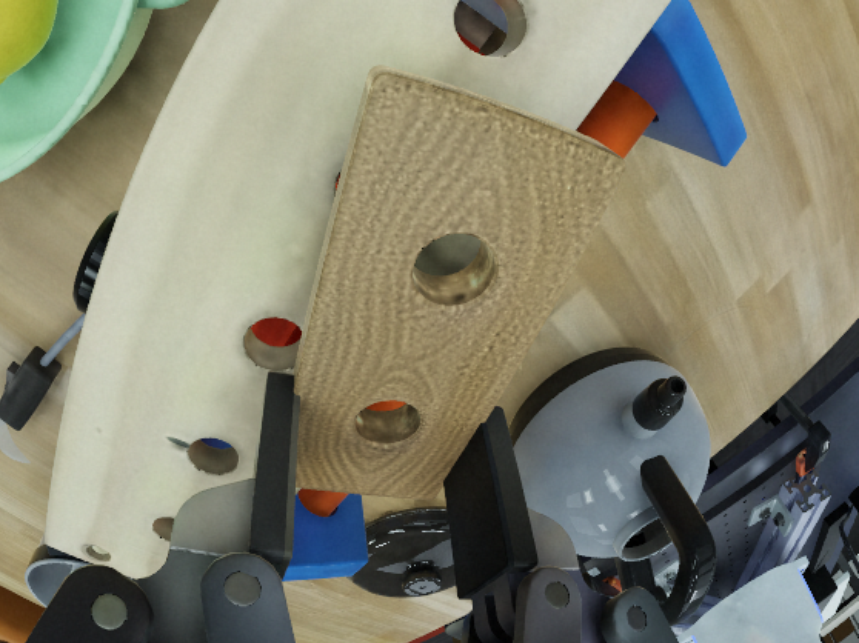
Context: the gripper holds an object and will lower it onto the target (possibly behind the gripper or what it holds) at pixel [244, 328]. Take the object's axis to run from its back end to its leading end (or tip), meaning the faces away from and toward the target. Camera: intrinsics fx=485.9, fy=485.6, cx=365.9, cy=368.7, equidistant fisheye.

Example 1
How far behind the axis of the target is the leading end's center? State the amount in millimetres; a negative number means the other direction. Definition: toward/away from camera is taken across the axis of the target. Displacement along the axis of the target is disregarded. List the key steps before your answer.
Leading end at [411, 323], target at [244, 328]
Gap along the axis ≈ 11.0 mm
Pushed straight on, it lands at [402, 297]
Its miss has a component of 29.0 px toward the viewer
Scale that way ≈ 4.12 px/mm
Offset = 29.0 / 4.12 = 7.0 mm
Final answer: -7.0
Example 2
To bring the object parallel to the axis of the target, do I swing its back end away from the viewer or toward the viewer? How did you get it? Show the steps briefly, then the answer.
Leading end at [411, 323]
10 mm back along its center line: [418, 357]
If it were straight, that would be at [419, 351]
The difference has a component of 5.9 px away from the viewer
At about 4.75 px/mm, that's 5.9 / 4.75 = 1.2 mm
Its back end leans asin(1.2 / 10) = 7° that way, so its leading end points toward the viewer
Final answer: Toward
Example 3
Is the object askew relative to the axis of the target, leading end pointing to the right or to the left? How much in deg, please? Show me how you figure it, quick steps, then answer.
Leading end at [411, 323]
10 mm back along its center line: [418, 357]
If it were straight, that would be at [419, 351]
The difference has a component of 1.0 px to the left
At about 5.54 px/mm, that's 1.0 / 5.54 = 0.2 mm
Its back end leans asin(0.2 / 10) = 1° that way, so its leading end points to the right
Final answer: Right, 1 deg
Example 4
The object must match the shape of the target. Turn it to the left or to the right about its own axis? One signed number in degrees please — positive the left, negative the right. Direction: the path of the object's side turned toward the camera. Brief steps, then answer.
Across its leading end, its midline runs from [307, 304] to [502, 341]
Matched to the target, that would run from [319, 278] to [486, 362]
So it's rolled about 18° to the left
Final answer: -18
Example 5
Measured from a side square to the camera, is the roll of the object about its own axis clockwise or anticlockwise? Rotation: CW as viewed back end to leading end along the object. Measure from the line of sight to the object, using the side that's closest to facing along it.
Clockwise
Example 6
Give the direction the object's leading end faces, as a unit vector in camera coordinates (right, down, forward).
[-0.06, -0.67, 0.74]
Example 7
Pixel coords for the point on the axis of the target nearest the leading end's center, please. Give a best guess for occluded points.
[237, 355]
